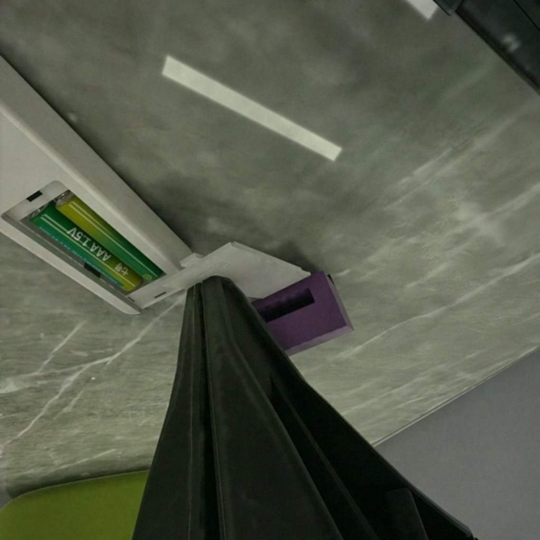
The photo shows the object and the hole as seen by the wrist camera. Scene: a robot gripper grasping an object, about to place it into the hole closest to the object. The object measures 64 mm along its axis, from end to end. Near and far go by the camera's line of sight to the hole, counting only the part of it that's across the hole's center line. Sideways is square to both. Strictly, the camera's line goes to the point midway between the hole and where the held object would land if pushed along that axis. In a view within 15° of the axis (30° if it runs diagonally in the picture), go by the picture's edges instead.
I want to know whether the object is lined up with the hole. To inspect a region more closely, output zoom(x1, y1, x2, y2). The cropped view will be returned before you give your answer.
zoom(150, 150, 360, 360)
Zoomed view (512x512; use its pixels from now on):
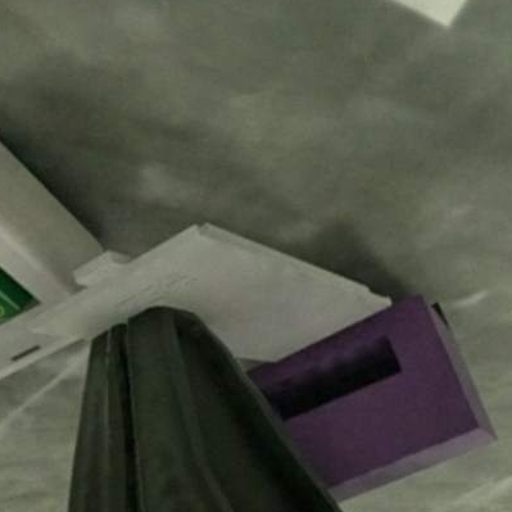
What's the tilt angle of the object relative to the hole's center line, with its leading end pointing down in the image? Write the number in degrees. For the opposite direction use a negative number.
-8
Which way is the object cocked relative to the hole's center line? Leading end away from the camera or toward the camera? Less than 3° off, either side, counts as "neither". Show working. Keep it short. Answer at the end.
If it were straight, the object would be seen about 19° from end-on
It's seen about 23° from end-on
Its back end leans 23 - 19 = 4° away from the camera, so its leading end points toward the camera
Final answer: toward
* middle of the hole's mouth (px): [321, 384]
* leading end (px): [332, 330]
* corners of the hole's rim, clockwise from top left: [244, 396], [387, 334], [402, 371], [256, 433]
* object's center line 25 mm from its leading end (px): [266, 315]
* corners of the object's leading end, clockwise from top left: [275, 353], [388, 297], [392, 306], [279, 362]
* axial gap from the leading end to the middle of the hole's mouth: 1.7 mm
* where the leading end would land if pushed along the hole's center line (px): [335, 332]
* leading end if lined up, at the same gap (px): [318, 383]
